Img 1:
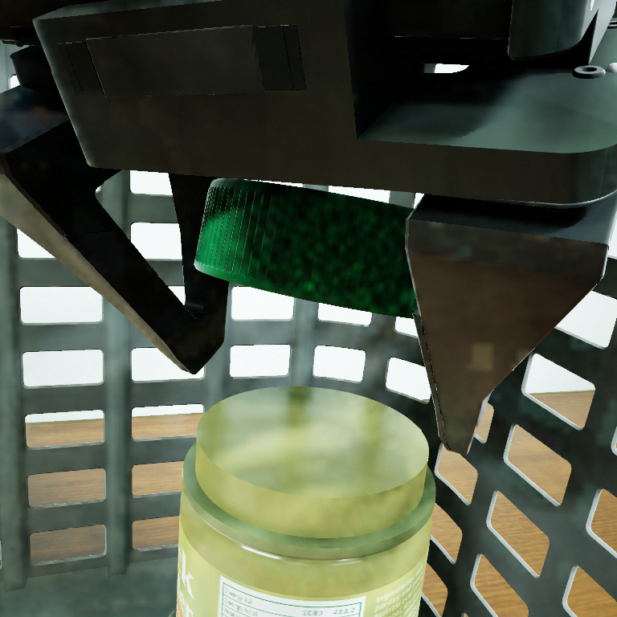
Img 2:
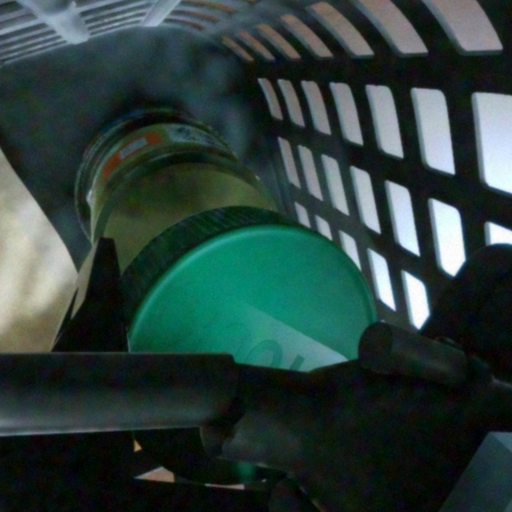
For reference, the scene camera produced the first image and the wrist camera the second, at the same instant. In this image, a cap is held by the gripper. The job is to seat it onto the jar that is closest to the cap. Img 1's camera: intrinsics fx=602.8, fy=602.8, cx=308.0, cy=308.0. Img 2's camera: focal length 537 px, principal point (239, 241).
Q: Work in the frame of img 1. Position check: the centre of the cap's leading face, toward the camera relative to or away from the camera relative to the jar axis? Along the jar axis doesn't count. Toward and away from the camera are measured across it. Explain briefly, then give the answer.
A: Img 1: leading end at (337, 291), jar at (313, 430)
Img 2: leading end at (231, 330), jar at (196, 259)
Let g be the gap along the axis, d the offset away from img 1's camera, and s the offset to the right in img 1
s ≈ 3.0 mm
In img 1 it looks 32.5 mm out along the axis: 0.89 g + 0.45 d = 32.5
In img 2 it looks 21.0 mm out along the axis: 0.43 g - 0.83 d + 0.35 s = 21.0
Solving: g = 38.6 mm, d = -4.1 mm
Answer: Toward

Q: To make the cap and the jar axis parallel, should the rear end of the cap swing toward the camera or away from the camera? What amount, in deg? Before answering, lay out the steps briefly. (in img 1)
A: If it were straight, the cap would be seen about 76° from end-on
It's seen about 85° from end-on
Its rear end leans 85 - 76 = 9° away from the camera, so its leading end points toward the camera
Answer: 9 deg toward

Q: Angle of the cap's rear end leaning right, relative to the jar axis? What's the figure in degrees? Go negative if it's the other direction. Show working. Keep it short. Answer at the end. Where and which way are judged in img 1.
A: Leading end at (337, 291)
20 mm back along its center line: (353, 206)
If it were straight, that would be at (344, 205)
The difference has a component of 9.2 px right
At about 4.37 px/mm, that's 9.2 / 4.37 = 2.1 mm
Its rear end leans asin(2.1 / 20) = 6° that way, so its leading end points left
Answer: +6
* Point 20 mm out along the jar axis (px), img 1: (319, 358)
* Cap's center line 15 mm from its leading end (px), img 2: (252, 352)
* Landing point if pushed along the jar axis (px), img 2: (205, 270)
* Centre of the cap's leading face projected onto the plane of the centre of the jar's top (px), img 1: (324, 439)

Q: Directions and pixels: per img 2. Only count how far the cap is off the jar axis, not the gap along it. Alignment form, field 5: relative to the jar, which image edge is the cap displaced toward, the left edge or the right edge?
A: Right edge

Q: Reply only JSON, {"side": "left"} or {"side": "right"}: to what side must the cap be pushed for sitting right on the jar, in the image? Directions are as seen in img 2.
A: {"side": "left"}

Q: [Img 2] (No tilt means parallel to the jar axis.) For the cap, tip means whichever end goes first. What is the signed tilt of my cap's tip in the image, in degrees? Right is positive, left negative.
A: -9°

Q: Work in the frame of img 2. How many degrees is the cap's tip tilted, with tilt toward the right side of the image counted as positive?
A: -9°
